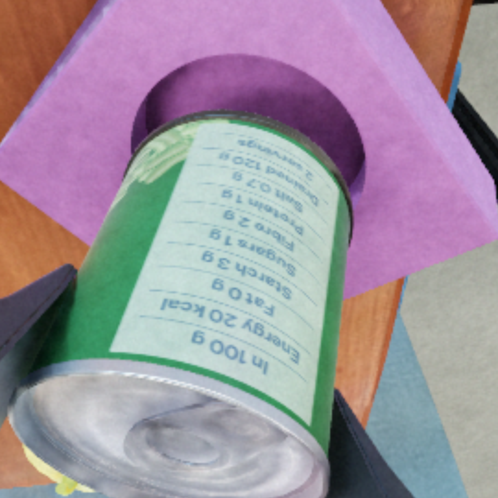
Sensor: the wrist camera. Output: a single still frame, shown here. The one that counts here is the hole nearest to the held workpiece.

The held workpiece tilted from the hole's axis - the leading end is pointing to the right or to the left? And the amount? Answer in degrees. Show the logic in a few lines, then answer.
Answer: Leading end at x=235, y=219
50 mm back along its center line: x=197, y=353
If it were straight, that would be at x=198, y=358
The difference has a component of 2.7 px to the left
At about 4.07 px/mm, that's 2.7 / 4.07 = 0.7 mm
Its rear end leans asin(0.7 / 50) = 1° that way, so its leading end points to the right
Final answer: Right, 1°

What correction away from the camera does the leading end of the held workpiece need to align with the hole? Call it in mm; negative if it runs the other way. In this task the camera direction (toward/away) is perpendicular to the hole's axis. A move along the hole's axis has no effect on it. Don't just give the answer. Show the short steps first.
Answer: Leading end at x=235, y=219, hole at x=244, y=173
Gap along the axis ≈ 13.9 mm
Pushed straight in, it lands at x=243, y=188
Its miss has a component of 14.7 px further from the camera
Scale that way ≈ 2.63 px/mm
Offset = 14.7 / 2.63 = 5.6 mm
Final answer: -5.6

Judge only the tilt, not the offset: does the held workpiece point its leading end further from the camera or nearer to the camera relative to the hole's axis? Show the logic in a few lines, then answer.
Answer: If it were straight, the held workpiece would be seen about 44° from end-on
It's seen about 41° from end-on
Its rear end leans 44 - 41 = 3° nearer to the camera, so its leading end points further from the camera
Final answer: Further
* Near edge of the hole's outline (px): x=274, y=59
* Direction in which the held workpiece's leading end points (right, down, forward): [0.20, -0.80, 0.56]
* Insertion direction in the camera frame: [0.19, -0.83, 0.53]
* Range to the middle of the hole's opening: 17.0 cm
